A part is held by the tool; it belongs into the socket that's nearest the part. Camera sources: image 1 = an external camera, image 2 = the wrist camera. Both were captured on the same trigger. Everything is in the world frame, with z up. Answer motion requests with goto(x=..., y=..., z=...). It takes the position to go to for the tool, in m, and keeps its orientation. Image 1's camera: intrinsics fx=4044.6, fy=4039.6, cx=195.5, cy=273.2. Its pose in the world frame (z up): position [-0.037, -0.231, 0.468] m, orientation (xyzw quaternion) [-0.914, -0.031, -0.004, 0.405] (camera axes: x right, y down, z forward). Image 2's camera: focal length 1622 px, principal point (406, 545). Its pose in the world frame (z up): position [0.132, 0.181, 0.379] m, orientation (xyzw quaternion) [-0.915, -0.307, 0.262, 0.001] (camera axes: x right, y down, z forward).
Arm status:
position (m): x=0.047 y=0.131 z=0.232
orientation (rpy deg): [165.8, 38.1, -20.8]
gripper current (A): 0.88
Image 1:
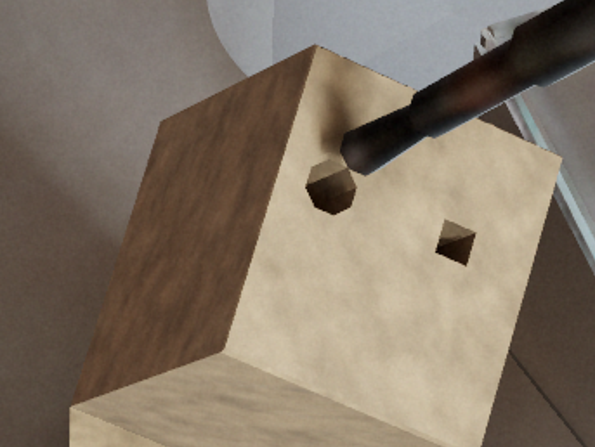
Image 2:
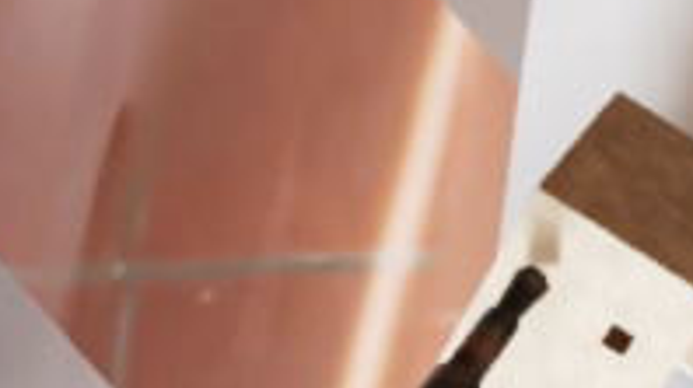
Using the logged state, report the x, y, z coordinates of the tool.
x=0.047 y=0.131 z=0.232
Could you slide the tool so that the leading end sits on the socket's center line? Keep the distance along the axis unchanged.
goto(x=0.046, y=0.128, z=0.230)
